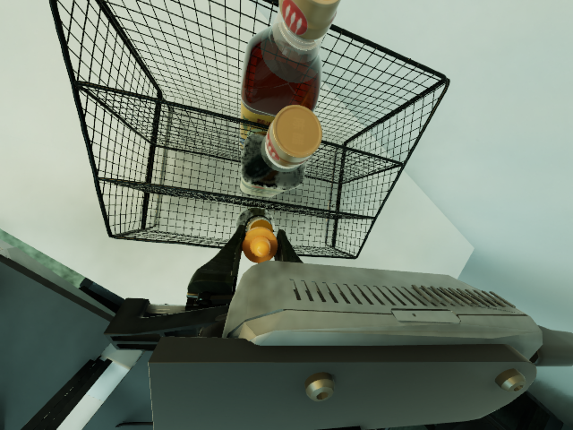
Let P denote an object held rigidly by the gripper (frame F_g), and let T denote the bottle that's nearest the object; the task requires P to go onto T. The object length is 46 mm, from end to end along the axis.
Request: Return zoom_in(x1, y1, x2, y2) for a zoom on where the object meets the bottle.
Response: zoom_in(210, 180, 310, 280)
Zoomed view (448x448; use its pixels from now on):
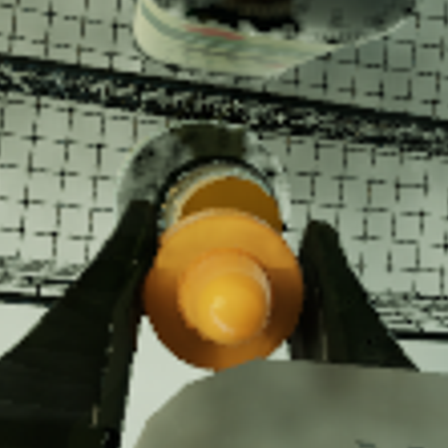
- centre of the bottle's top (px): [230, 229]
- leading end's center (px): [220, 283]
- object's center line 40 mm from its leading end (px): [234, 309]
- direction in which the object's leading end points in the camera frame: [-0.20, 0.05, 0.98]
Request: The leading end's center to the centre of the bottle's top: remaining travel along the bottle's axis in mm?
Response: Hard to tell when looking along the axis: about 20 to 41 mm. A side view would settle it.
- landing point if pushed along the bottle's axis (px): [208, 265]
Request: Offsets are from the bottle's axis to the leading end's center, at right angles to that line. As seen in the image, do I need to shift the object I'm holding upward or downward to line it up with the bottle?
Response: upward
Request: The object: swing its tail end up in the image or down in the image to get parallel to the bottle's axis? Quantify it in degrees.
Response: down, 4.1°
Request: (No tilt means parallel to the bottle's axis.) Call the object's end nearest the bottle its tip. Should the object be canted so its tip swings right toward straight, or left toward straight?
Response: Left
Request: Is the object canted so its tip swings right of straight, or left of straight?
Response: Right
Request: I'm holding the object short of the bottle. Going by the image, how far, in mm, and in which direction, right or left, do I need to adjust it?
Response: 5 mm, right
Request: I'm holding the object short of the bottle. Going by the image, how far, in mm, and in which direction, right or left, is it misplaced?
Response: 5 mm, left
